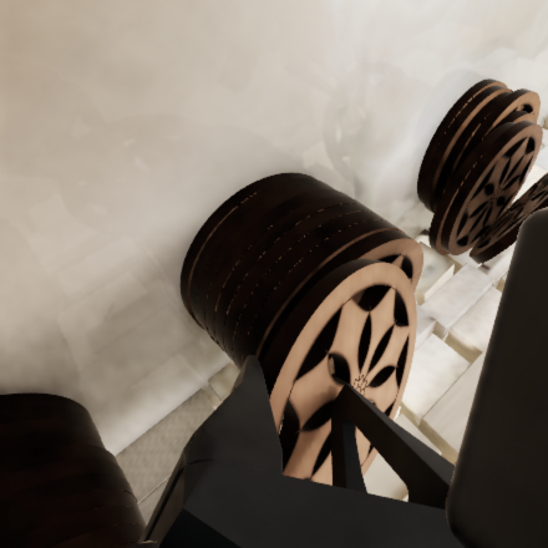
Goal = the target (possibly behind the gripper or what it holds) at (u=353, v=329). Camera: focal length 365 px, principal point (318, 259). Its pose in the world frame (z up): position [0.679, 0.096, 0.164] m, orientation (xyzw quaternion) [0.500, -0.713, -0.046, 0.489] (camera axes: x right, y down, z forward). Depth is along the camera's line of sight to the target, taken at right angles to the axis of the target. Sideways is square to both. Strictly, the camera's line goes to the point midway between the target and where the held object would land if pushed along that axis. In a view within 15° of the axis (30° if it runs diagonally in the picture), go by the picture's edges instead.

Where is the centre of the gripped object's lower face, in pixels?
(341, 385)
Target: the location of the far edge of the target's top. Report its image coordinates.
(371, 353)
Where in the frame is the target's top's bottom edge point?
(276, 410)
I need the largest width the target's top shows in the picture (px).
220 px
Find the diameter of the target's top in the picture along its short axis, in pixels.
79 px
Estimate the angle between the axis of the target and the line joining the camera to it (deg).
70.0°
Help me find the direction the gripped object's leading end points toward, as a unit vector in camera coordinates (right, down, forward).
[-0.77, -0.21, 0.60]
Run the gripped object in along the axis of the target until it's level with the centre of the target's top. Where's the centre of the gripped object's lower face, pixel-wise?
(308, 349)
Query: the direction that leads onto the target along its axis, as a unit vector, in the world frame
[0.00, 0.00, -1.00]
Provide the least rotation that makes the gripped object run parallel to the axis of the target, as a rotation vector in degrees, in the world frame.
[-13, -17, 0]
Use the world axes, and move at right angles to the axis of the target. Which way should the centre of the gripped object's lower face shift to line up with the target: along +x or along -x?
-x
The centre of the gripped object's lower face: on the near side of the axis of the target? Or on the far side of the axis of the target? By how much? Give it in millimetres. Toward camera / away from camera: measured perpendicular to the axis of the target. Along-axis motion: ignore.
Unclear from this view: probably between 37.0 mm to the near side and 27.0 mm to the near side. A closer look or another angle would help.
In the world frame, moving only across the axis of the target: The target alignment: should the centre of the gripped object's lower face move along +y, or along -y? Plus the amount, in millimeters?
-y, 36.0 mm
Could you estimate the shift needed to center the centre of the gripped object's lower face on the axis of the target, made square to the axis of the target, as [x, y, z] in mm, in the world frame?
[-17.4, -36.0, 0.0]
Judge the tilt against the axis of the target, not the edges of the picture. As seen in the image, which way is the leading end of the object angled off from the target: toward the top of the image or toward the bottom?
bottom
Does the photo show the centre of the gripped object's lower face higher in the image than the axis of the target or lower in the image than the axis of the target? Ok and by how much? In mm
lower, 27.3 mm
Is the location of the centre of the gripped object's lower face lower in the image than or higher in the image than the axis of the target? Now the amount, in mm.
lower, 27.3 mm
